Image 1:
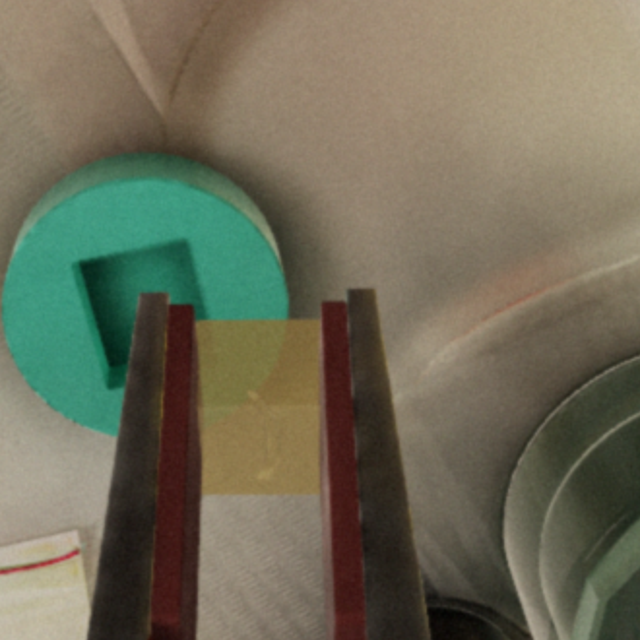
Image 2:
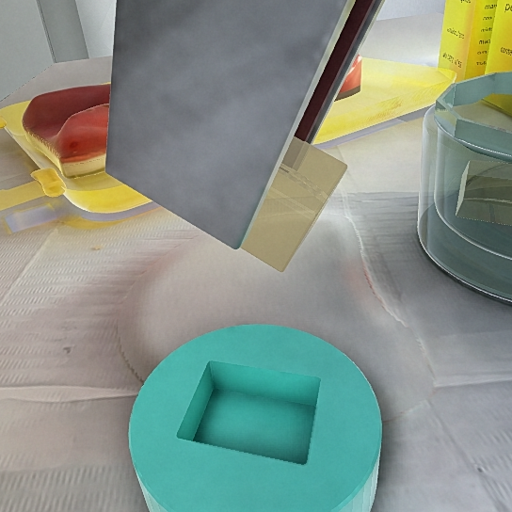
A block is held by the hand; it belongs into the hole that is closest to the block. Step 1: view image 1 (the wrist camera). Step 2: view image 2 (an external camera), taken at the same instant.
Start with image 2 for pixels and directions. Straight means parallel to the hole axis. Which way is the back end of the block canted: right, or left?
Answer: It's canted right.
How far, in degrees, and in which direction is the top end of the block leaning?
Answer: 21° to the right
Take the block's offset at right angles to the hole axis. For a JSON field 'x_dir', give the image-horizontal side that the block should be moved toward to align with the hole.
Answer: left
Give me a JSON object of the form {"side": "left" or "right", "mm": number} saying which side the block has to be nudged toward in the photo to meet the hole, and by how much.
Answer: {"side": "left", "mm": 3}
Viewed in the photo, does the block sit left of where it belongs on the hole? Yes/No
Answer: No
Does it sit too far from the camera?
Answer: Yes.
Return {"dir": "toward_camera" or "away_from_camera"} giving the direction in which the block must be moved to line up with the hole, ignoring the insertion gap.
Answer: {"dir": "toward_camera"}
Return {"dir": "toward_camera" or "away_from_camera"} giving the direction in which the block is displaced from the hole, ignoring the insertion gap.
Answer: {"dir": "away_from_camera"}
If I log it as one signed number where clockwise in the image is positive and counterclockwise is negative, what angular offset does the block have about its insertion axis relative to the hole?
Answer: 11°
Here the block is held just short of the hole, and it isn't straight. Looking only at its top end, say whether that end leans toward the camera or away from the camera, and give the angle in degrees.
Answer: Toward the camera, 17°
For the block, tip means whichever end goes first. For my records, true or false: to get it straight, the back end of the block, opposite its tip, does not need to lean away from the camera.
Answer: False
